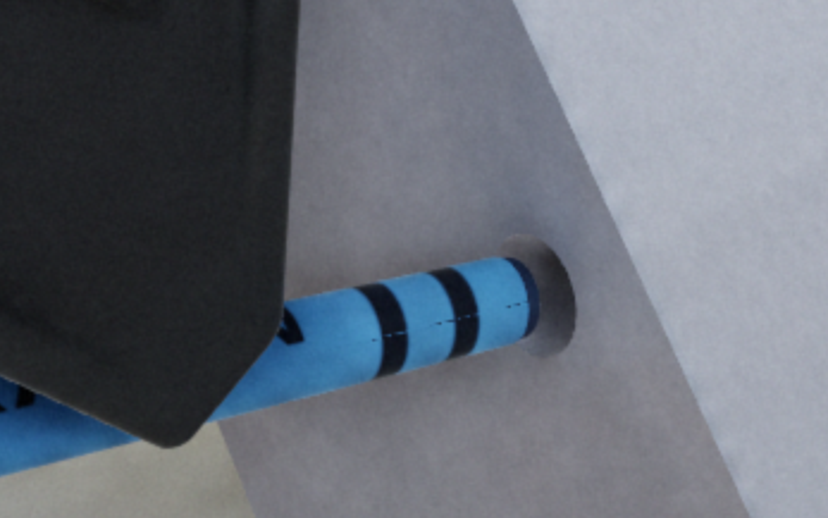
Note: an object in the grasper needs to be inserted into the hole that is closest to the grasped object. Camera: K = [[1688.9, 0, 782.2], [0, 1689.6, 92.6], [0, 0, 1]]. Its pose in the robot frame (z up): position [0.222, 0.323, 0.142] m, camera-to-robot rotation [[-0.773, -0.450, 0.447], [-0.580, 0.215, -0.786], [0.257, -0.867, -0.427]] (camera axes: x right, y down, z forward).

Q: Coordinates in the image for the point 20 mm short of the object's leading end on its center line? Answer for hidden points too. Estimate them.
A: [317, 344]
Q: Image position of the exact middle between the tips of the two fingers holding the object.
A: [198, 347]
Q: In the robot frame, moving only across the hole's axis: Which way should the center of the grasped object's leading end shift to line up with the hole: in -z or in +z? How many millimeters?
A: 0.6 mm -z
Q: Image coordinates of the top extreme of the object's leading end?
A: [507, 256]
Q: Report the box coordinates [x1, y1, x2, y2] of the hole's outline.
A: [490, 233, 576, 358]
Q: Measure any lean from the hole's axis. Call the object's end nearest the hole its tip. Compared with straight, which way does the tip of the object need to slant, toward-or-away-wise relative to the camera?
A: Away from the camera
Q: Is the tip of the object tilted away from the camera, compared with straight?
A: No
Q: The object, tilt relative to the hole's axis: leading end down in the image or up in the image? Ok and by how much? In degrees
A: 5° down
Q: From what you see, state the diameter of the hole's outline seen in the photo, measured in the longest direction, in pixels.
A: 129
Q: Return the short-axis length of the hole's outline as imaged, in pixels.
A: 79
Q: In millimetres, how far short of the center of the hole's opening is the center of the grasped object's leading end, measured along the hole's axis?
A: 1.9 mm
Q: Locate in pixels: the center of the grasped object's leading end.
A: [518, 296]
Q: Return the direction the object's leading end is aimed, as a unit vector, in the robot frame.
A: [-0.18, -0.98, -0.03]
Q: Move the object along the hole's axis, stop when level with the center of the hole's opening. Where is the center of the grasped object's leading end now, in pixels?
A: [534, 291]
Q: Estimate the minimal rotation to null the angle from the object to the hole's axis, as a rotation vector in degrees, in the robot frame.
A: [-2, 0, 5]
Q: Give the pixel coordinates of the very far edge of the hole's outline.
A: [495, 308]
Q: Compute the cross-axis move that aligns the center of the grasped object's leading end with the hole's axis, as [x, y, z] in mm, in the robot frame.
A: [0.1, 0.0, -0.6]
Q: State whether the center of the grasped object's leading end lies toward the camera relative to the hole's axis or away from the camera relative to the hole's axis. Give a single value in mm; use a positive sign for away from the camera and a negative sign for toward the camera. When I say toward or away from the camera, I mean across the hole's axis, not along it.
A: -0.4
